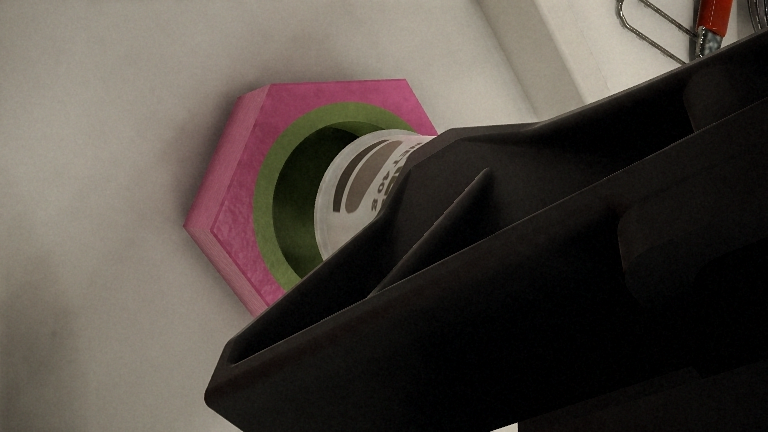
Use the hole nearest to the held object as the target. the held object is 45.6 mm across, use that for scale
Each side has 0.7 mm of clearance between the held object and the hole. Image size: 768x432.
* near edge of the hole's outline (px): (272, 206)

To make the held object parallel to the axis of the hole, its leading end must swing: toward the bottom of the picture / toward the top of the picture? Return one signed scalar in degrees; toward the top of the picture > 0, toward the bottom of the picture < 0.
-2

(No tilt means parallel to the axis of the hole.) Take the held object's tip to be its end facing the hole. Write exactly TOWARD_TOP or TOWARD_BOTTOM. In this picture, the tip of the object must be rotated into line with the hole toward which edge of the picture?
TOWARD_BOTTOM
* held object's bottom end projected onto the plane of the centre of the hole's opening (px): (384, 215)
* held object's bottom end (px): (391, 215)

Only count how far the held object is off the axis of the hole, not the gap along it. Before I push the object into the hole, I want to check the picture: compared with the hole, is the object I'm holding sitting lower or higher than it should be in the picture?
lower

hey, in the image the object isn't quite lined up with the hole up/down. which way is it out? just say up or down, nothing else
down
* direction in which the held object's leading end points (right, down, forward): [-0.50, -0.06, 0.87]
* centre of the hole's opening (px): (356, 210)
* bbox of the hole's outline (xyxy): [272, 121, 429, 298]

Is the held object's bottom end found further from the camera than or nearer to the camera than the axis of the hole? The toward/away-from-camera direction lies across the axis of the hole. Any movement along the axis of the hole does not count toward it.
further

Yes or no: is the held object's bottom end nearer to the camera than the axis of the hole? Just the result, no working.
no
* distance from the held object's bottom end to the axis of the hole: 9 mm
